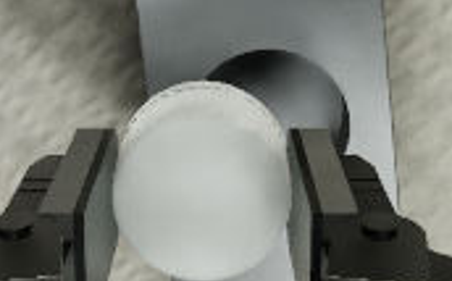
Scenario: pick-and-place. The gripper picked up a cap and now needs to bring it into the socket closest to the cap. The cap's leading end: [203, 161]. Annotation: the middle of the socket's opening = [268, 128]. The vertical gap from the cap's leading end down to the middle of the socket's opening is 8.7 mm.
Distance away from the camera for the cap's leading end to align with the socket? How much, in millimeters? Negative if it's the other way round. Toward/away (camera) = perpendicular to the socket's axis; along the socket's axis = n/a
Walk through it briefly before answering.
Leading end at [203, 161], socket at [268, 128]
Gap along the axis ≈ 8.7 mm
Pushed straight in, it lands at [204, 144]
Its miss has a component of 12.7 px away from the camera
Scale that way ≈ 4.73 px/mm
Offset = 12.7 / 4.73 = 2.7 mm
=> -2.7
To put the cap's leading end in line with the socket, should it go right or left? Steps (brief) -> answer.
Leading end at [203, 161], socket at [268, 128]
Gap along the axis ≈ 8.7 mm
Pushed straight in, it lands at [204, 144]
Its miss has a component of 64.8 px left
Scale that way ≈ 4.98 px/mm
Offset = 64.8 / 4.98 = 13.0 mm
=> right
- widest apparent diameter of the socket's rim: 164 px
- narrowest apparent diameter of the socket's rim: 155 px
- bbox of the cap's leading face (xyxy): [120, 80, 286, 239]
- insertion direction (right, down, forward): [0.02, -0.18, 0.98]
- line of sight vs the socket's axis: 21 deg
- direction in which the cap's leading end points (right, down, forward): [0.02, -0.16, 0.99]
